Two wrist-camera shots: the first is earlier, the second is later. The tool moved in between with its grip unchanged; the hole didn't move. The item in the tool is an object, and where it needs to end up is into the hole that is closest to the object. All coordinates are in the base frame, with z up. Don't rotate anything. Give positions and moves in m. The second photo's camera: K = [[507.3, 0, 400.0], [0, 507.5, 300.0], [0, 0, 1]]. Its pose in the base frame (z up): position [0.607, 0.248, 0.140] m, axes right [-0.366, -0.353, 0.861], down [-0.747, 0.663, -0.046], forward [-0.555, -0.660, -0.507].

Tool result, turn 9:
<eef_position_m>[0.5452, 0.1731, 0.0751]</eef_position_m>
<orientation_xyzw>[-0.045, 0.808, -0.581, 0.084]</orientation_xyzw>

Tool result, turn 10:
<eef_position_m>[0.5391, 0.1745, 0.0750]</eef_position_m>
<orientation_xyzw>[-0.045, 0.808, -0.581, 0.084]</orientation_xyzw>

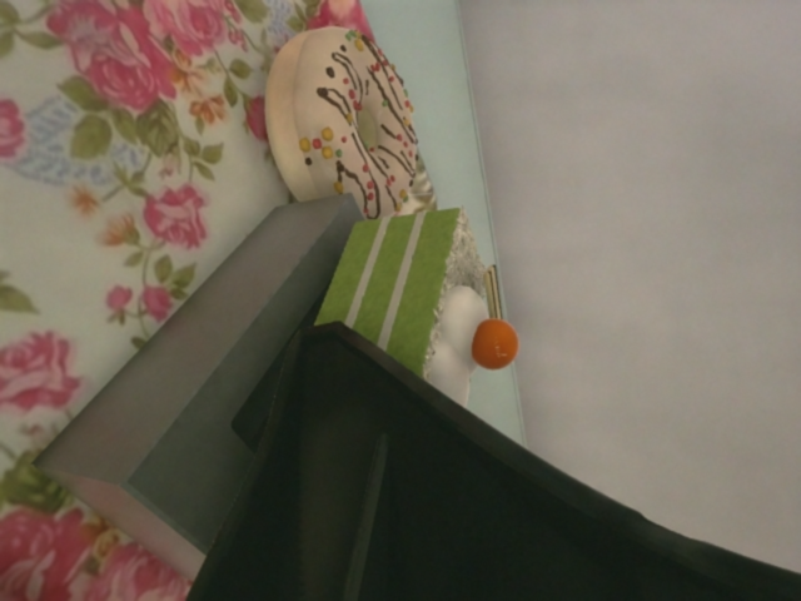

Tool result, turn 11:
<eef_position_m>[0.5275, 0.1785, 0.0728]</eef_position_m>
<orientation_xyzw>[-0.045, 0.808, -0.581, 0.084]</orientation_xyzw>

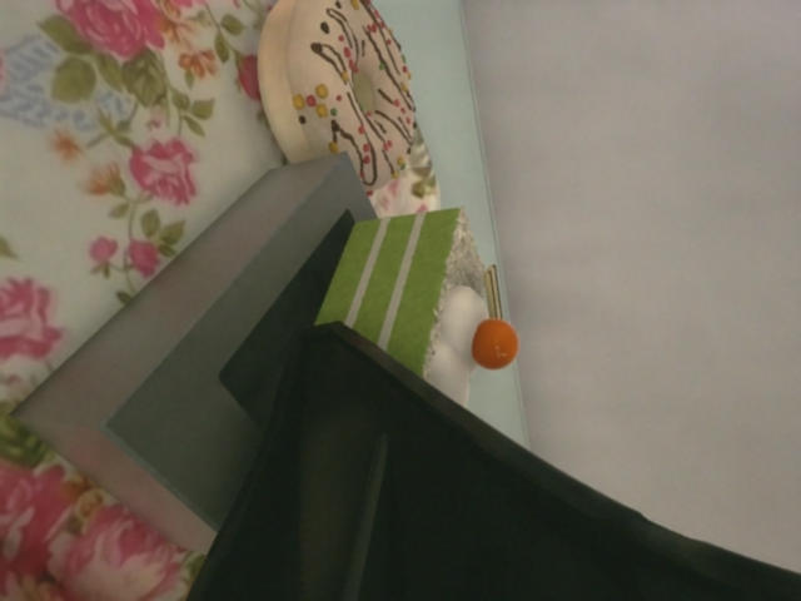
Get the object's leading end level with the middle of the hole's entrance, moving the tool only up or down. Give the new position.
[0.5275, 0.1785, 0.0668]

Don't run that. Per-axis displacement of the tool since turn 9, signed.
[-0.0177, 0.0054, -0.0023]
